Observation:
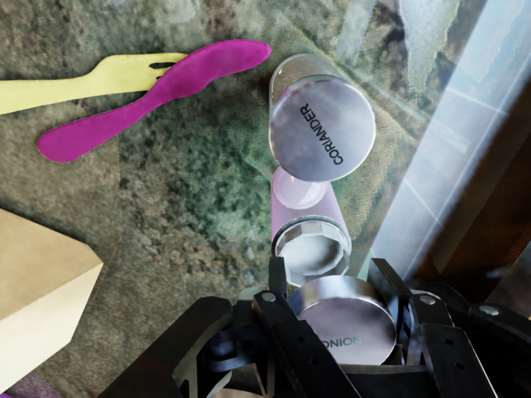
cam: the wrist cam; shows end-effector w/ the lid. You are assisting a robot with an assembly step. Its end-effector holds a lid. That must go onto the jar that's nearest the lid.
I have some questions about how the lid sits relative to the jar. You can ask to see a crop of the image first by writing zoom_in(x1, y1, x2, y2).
zoom_in(240, 170, 440, 370)
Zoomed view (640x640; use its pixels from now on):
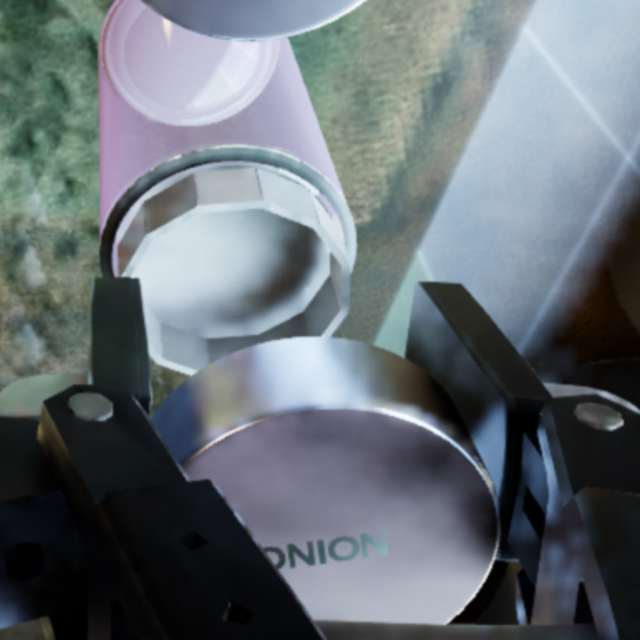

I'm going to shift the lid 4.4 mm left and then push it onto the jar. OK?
Not yet. Swing the lid's tail end 5° farther from the camera, pivoting on its leading end. Then make that move, and guide it straight on.
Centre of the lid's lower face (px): [300, 472]
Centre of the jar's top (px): [234, 296]
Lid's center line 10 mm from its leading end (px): [315, 532]
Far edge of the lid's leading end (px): [322, 590]
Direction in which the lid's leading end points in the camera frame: [0.00, -0.41, 0.91]
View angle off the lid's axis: 45°
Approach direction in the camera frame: [0.01, -0.49, 0.87]
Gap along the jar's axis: 36.2 mm
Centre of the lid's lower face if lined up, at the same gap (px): [266, 478]
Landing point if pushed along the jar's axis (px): [261, 290]
